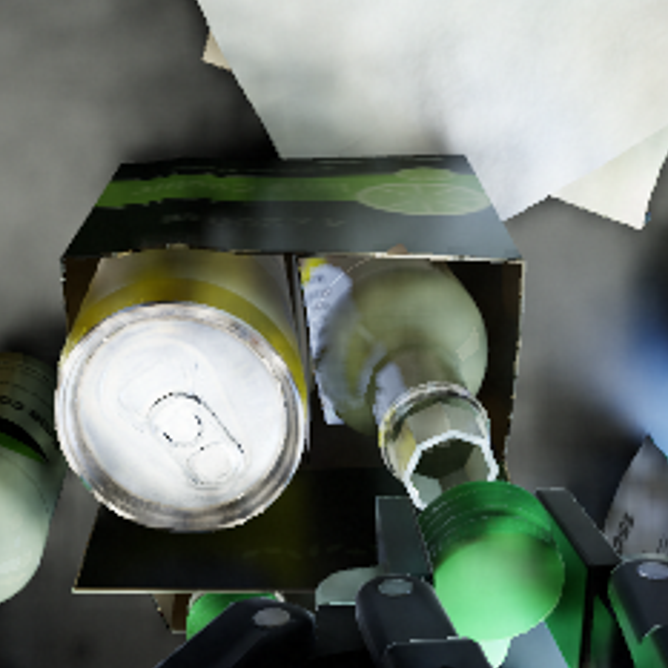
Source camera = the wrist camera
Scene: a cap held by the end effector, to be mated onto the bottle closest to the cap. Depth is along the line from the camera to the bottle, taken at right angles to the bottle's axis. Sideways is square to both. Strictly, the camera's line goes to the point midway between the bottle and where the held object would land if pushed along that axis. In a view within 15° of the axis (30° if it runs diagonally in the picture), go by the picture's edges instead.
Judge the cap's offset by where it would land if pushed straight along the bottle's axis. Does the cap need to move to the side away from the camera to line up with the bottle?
Yes
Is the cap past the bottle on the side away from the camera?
No
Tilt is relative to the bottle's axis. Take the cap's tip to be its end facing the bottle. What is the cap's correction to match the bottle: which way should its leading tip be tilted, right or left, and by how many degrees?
Left, 4.3 degrees
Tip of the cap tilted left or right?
Right
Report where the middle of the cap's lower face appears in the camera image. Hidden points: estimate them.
(477, 533)
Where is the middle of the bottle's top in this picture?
(450, 475)
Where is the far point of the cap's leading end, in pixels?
(497, 581)
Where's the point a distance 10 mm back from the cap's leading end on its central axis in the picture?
(486, 566)
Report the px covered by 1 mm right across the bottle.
4.8
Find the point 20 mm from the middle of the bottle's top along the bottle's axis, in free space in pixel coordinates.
(470, 523)
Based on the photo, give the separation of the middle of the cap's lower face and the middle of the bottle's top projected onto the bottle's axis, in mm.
27.4
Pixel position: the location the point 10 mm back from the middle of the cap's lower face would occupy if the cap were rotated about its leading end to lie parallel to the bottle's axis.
(489, 563)
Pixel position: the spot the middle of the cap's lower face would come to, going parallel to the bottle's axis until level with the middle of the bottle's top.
(448, 465)
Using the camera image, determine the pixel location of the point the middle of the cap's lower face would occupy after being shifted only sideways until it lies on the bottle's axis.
(479, 544)
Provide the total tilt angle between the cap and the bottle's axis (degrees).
5.0
